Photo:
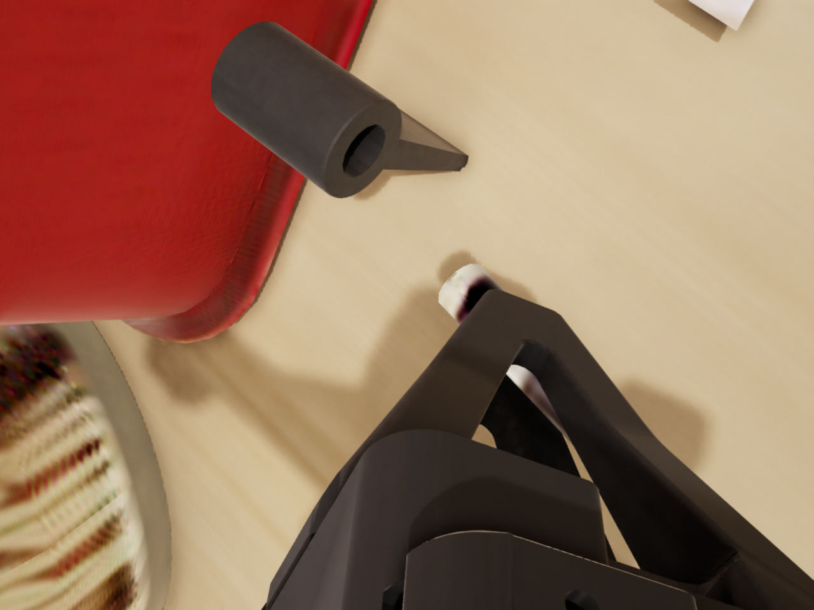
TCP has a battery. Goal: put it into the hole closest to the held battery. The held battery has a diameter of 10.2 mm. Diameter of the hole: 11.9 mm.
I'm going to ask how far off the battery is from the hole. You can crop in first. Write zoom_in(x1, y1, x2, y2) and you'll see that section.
zoom_in(280, 90, 590, 400)
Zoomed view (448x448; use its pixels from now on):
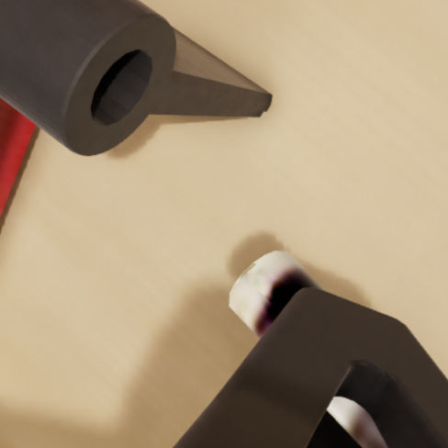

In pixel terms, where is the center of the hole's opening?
(122, 88)

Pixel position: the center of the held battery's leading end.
(252, 273)

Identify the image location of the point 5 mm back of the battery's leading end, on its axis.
(277, 299)

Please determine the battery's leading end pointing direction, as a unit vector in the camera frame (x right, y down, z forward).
[-0.62, -0.68, 0.39]

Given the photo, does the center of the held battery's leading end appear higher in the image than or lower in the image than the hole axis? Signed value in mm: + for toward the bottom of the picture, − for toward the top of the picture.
9.5

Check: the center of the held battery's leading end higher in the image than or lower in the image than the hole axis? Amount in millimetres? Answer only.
lower, 9.5 mm

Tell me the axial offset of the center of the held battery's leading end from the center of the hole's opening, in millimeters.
31.4 mm

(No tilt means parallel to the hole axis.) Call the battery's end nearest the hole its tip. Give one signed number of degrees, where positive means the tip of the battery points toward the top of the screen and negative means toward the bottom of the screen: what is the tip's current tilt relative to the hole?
8

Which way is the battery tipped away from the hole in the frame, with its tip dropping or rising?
rising

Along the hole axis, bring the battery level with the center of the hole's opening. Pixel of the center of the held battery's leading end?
(81, 144)

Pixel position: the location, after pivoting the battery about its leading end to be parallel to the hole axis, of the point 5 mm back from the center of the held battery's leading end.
(281, 295)

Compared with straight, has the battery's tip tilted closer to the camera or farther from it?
Farther from the camera.

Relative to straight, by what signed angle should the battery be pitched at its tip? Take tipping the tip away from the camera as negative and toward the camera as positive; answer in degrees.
+3°
